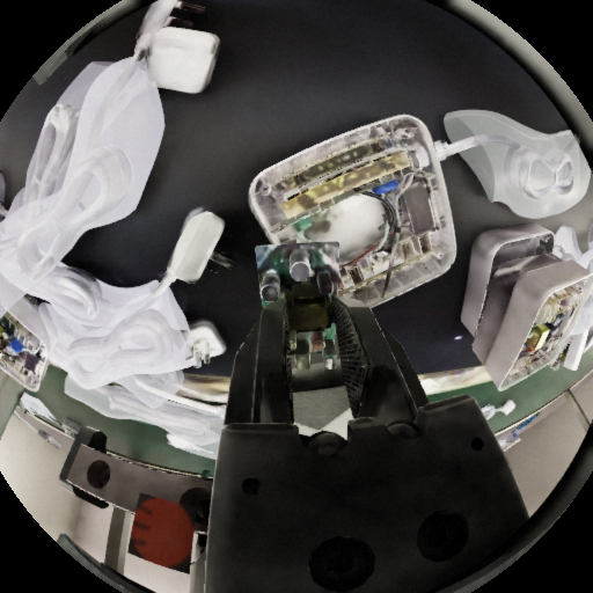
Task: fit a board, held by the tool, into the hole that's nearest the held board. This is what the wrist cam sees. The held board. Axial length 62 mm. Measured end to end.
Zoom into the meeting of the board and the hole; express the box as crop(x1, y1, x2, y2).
crop(200, 220, 440, 460)
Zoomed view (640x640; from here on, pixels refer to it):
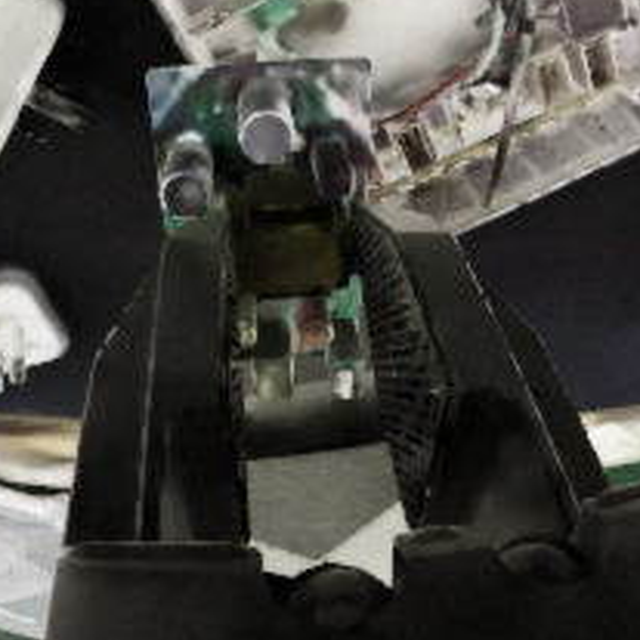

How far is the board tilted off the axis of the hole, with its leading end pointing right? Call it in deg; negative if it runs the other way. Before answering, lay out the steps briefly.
Leading end at x=273, y=379
50 mm back along its center line: x=265, y=148
If it were straight, that would be at x=214, y=162
The difference has a component of 53.0 px right
At about 6.62 px/mm, that's 53.0 / 6.62 = 8.0 mm
Its back end leans asin(8.0 / 50) = 9° that way, so its leading end points left
So: -9

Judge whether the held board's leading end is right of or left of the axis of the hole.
Left

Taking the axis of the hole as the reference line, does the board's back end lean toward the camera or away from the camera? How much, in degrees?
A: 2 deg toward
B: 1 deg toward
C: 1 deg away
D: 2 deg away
D

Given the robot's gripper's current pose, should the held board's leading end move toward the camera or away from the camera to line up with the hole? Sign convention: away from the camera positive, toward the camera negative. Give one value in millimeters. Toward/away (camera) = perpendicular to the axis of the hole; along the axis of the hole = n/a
-4.4

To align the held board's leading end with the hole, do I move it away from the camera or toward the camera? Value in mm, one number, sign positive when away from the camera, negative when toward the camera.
-4.4

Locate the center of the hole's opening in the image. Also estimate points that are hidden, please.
x=299, y=419

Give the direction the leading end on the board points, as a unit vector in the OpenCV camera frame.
[0.04, 0.86, 0.51]

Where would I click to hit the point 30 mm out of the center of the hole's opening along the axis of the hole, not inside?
x=273, y=316

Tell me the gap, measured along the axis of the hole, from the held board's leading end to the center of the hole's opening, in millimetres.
9.4 mm

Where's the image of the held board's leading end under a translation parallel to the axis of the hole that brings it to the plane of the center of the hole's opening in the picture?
x=280, y=407
